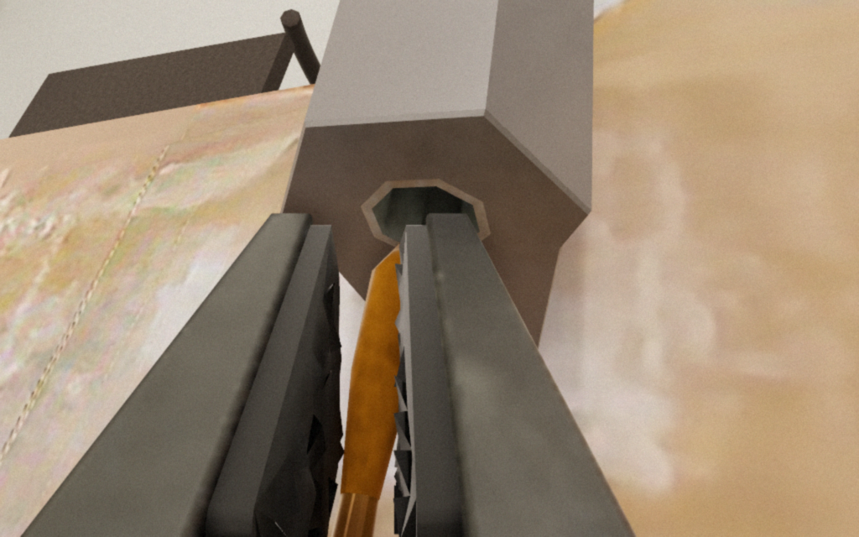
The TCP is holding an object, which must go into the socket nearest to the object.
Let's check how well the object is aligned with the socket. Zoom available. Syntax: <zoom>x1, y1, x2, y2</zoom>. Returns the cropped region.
<zoom>250, 190, 580, 520</zoom>
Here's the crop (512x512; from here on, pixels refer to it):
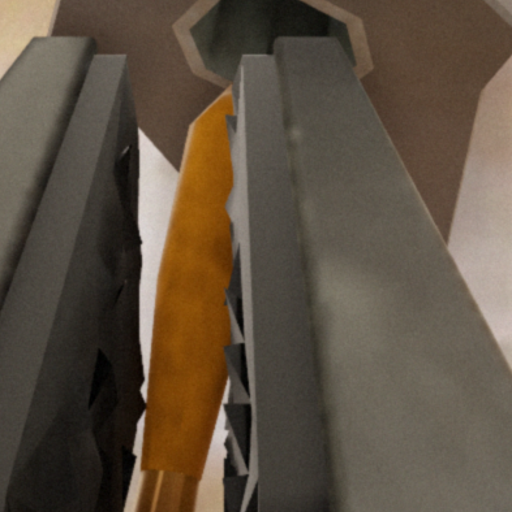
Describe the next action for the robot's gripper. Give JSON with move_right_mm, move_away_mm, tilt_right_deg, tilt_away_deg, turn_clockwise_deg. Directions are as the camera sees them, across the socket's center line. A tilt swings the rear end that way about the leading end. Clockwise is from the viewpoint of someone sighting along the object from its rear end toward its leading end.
{"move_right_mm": 2.1, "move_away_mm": -3.6, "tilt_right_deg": 0, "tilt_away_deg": -7, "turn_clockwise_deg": 0}
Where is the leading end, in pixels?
(240, 75)
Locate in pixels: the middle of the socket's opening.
(273, 47)
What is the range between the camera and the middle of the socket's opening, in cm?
8.8 cm
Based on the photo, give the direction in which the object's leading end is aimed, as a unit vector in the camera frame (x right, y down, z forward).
[0.14, -0.89, 0.44]
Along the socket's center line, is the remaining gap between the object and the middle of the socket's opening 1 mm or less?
yes
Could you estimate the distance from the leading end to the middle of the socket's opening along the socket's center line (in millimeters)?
0 mm
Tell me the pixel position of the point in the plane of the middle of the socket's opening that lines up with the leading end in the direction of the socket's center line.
(241, 70)
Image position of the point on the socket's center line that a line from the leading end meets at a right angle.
(272, 52)
